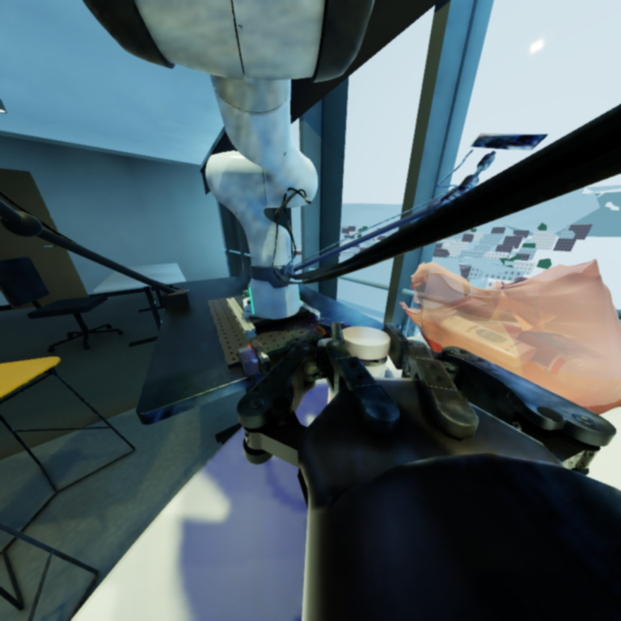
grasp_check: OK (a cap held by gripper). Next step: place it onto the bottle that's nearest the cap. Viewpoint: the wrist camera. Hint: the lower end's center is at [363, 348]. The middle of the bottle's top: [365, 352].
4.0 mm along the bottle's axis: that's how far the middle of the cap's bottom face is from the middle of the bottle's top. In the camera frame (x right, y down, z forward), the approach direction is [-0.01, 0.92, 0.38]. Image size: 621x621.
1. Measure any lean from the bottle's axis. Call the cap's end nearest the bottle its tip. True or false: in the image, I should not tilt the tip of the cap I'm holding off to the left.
False
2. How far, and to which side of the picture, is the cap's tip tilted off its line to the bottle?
3.0° to the right
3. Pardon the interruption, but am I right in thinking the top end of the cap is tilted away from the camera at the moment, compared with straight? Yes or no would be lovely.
Yes
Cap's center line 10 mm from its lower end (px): [364, 336]
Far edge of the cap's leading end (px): [364, 339]
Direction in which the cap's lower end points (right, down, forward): [0.00, 0.97, 0.25]
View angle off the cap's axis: 65.1 deg
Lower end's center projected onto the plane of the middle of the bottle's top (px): [362, 352]
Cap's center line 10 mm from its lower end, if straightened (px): [364, 337]
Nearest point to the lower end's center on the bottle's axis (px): [365, 348]
